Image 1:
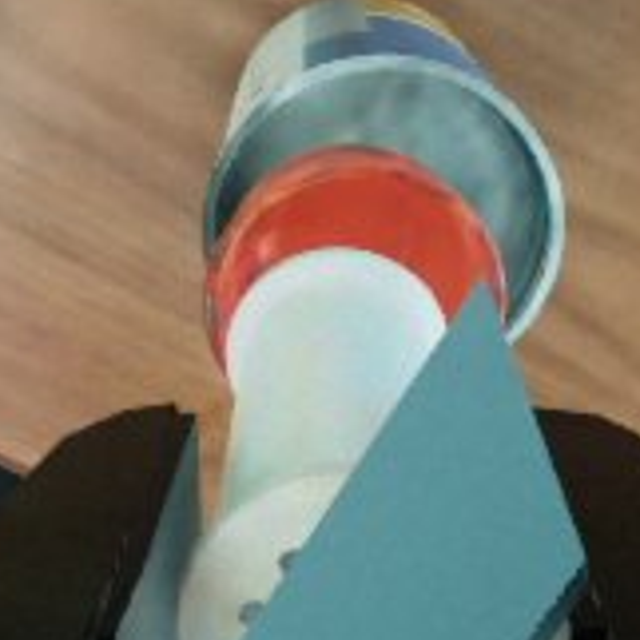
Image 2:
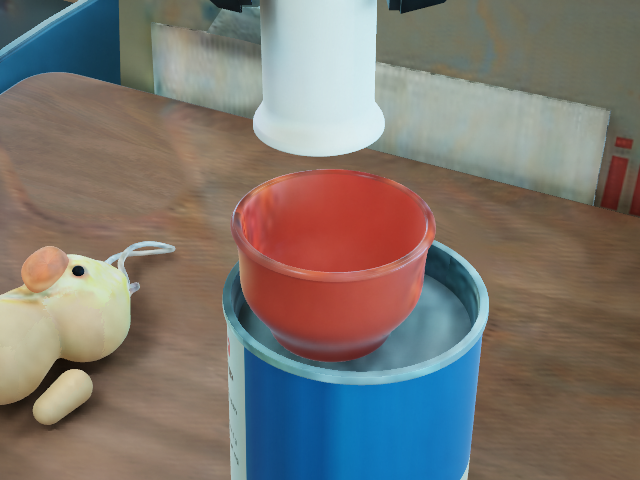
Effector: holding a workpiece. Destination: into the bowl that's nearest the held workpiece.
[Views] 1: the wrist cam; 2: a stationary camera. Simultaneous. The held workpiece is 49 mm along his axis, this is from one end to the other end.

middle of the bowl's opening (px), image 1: (355, 309)
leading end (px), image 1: (338, 351)
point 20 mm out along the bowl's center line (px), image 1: (362, 376)
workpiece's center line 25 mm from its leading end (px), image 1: (341, 463)
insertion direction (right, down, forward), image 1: [-0.03, -0.24, 0.97]
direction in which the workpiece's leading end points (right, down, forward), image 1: [-0.01, -0.23, 0.97]
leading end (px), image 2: (318, 125)
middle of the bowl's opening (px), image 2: (333, 218)
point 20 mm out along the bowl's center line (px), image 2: (335, 141)
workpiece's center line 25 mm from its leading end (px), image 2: (318, 21)
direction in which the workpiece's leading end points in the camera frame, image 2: [0.00, 0.85, 0.53]
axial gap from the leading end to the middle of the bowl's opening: 21.6 mm
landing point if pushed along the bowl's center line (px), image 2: (317, 208)
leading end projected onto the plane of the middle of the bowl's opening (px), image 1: (333, 281)
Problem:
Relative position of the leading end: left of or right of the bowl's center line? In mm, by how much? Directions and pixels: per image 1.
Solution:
left, 3.0 mm
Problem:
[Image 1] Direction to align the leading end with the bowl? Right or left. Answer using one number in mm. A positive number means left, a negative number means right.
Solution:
-3.0
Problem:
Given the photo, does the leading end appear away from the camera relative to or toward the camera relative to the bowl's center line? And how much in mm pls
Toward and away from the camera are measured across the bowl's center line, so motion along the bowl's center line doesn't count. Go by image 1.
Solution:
toward, 4.9 mm
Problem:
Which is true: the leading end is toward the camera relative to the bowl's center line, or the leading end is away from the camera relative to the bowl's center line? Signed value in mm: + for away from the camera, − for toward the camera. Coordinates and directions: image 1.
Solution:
-4.9
